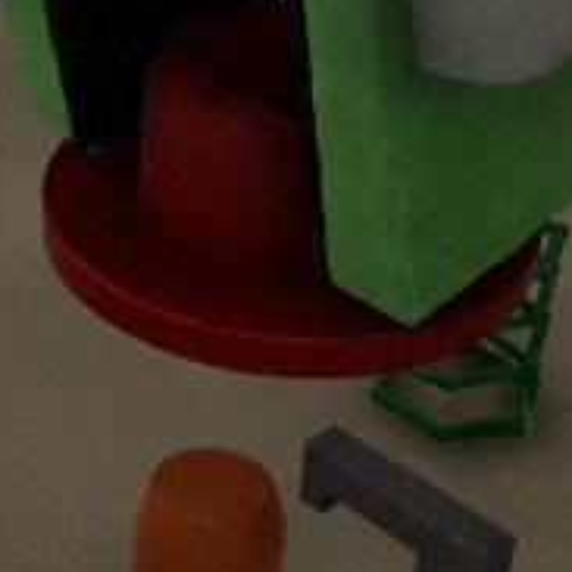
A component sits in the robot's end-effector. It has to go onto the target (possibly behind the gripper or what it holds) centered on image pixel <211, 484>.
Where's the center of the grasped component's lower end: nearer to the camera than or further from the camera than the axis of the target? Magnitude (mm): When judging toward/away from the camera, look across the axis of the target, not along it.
1.1 mm further

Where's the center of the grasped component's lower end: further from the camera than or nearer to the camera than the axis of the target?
Further

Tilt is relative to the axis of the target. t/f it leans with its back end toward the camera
true

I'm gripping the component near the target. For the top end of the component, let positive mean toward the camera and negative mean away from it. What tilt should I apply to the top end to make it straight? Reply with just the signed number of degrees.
-2

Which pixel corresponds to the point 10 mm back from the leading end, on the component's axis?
x=294, y=126

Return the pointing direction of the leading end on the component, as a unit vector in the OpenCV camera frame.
[0.02, 0.83, 0.56]

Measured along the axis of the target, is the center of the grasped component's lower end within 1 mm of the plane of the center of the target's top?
No

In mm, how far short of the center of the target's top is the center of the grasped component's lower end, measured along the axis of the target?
26.6 mm

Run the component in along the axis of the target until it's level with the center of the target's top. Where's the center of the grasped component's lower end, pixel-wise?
x=261, y=481

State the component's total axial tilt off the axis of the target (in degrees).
2
